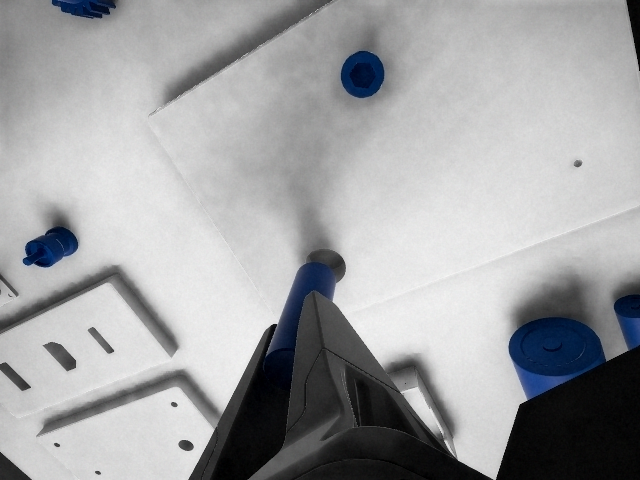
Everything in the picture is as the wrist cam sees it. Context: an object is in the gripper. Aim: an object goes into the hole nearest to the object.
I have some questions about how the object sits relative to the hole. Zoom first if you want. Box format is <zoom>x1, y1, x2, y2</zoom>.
<zoom>200, 230, 400, 430</zoom>
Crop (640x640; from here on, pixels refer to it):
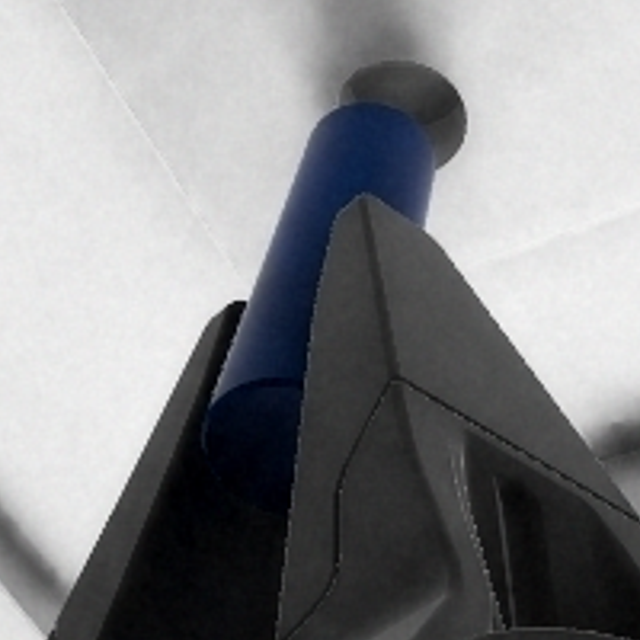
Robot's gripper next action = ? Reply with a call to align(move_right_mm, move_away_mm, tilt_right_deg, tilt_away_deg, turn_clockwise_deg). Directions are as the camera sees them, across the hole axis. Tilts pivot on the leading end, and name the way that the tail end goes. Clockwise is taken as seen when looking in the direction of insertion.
align(2.6, -2.4, 2, -2, 0)
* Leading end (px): (371, 158)
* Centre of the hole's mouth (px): (399, 120)
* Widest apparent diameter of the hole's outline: 133 px
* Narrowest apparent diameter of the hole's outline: 116 px
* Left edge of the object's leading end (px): (307, 144)
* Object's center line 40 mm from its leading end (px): (309, 382)
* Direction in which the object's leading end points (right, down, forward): [0.14, -0.43, 0.89]
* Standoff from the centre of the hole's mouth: 0.6 cm
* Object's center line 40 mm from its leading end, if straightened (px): (326, 376)
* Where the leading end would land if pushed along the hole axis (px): (376, 132)
